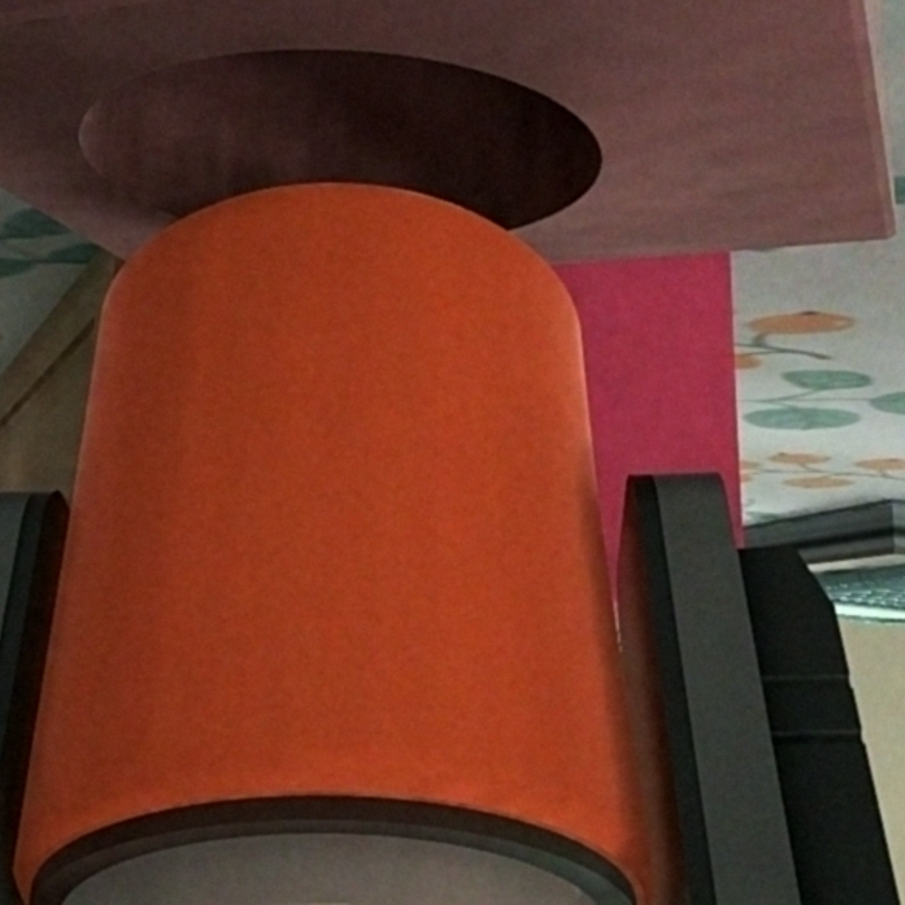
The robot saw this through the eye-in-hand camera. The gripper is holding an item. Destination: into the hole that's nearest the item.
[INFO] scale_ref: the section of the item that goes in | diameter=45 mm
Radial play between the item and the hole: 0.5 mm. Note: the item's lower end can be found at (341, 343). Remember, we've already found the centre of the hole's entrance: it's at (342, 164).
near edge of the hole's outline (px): (346, 49)
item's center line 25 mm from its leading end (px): (335, 586)
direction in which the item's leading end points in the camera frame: [0.02, -0.78, 0.63]
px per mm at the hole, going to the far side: 4.2
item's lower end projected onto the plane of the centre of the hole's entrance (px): (347, 209)
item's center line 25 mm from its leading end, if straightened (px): (330, 620)
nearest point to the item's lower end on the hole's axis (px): (335, 309)
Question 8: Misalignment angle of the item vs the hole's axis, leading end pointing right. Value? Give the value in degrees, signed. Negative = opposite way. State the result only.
-1
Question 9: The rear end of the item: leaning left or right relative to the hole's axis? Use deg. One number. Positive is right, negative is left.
1
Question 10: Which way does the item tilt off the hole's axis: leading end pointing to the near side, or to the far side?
far side
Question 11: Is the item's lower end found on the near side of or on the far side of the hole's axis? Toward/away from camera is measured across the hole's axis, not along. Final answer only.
far side
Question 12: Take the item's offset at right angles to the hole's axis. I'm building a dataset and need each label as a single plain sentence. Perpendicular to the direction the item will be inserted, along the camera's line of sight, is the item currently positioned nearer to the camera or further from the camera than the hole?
It is positioned further from the camera.
